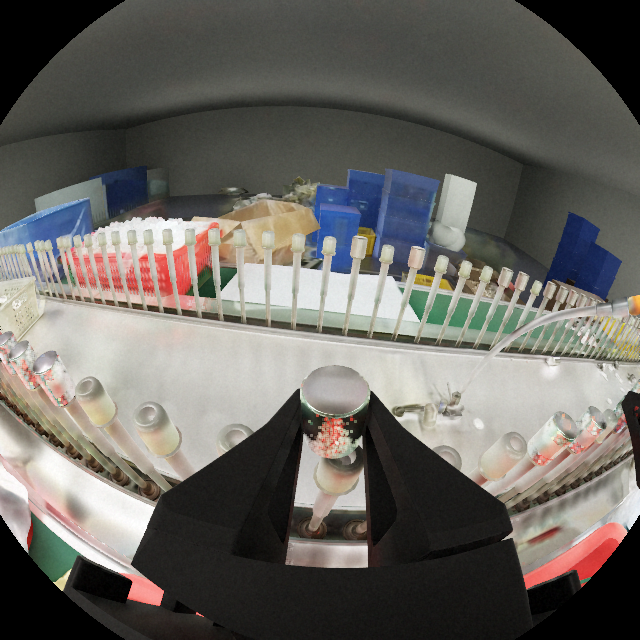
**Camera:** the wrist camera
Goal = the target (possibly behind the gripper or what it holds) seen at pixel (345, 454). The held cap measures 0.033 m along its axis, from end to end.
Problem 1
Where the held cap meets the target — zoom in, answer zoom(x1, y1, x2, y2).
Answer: zoom(280, 360, 410, 490)
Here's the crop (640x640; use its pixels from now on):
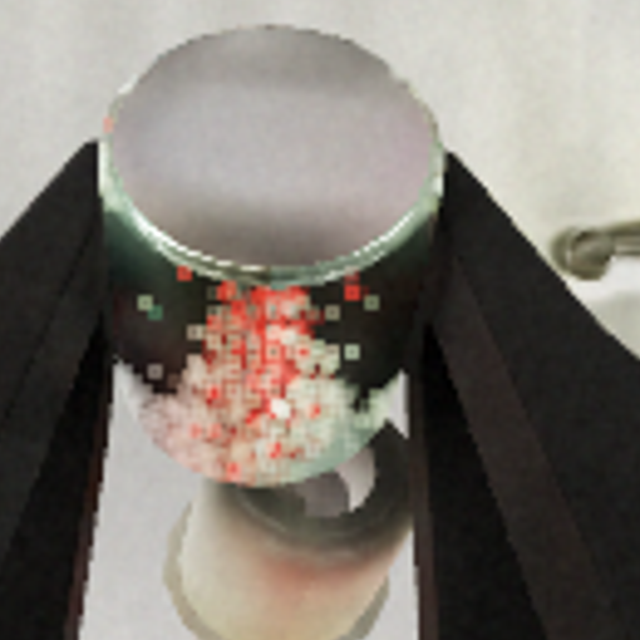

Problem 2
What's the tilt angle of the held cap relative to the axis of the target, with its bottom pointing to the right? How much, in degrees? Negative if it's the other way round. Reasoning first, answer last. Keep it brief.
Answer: Bottom at (259, 362)
30 mm back along its center line: (271, 157)
If it were straight, that would be at (315, 161)
The difference has a component of 42.6 px to the left
At about 13.49 px/mm, that's 42.6 / 13.49 = 3.2 mm
Its tail end leans asin(3.2 / 30) = 6° that way, so its bottom points to the right
=> +6

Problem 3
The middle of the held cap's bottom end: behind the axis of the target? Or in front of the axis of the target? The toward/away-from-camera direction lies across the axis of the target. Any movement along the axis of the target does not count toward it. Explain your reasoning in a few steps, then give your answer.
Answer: Bottom at (259, 362), target at (320, 464)
Gap along the axis ≈ 4.0 mm
Pushed straight on, it lands at (254, 382)
Its miss has a component of 58.4 px away from the viewer
Scale that way ≈ 9.27 px/mm
Offset = 58.4 / 9.27 = 6.3 mm
=> Behind

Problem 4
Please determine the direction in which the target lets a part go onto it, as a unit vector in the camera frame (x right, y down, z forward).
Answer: [-0.10, 0.82, 0.57]

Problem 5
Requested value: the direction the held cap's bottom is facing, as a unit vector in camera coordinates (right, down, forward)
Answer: [0.01, 0.83, 0.56]

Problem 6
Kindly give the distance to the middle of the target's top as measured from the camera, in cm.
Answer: 12.0 cm

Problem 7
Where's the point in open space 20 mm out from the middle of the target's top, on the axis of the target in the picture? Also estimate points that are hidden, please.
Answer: (365, 358)

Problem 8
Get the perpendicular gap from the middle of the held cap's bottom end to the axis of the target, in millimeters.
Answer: 10.5 mm
